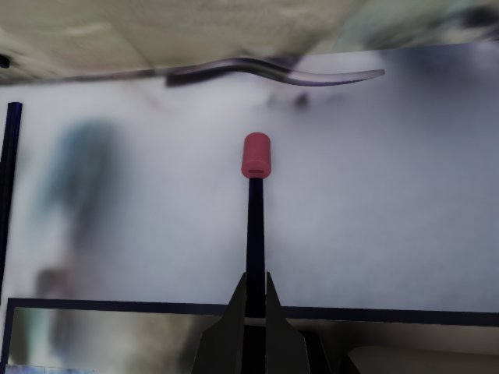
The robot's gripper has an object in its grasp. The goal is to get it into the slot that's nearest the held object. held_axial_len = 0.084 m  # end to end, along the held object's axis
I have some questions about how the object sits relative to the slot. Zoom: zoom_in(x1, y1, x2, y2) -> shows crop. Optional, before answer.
zoom_in(210, 140, 310, 240)
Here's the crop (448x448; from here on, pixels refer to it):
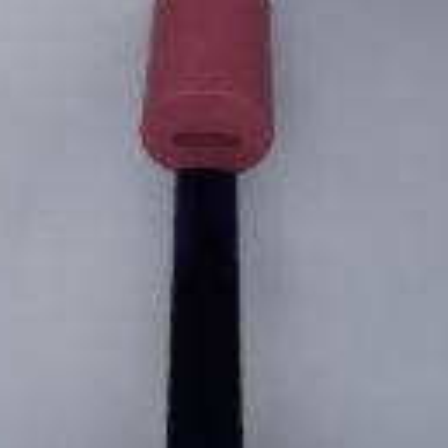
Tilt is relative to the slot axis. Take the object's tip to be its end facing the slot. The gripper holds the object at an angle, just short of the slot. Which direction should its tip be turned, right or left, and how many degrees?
Right, 2 degrees
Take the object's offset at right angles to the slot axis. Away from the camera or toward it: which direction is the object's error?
Away from the camera.
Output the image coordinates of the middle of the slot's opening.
(206, 139)
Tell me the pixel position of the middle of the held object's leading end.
(206, 171)
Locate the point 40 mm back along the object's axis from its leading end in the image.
(206, 399)
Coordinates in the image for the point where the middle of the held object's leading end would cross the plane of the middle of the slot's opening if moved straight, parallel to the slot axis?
(207, 150)
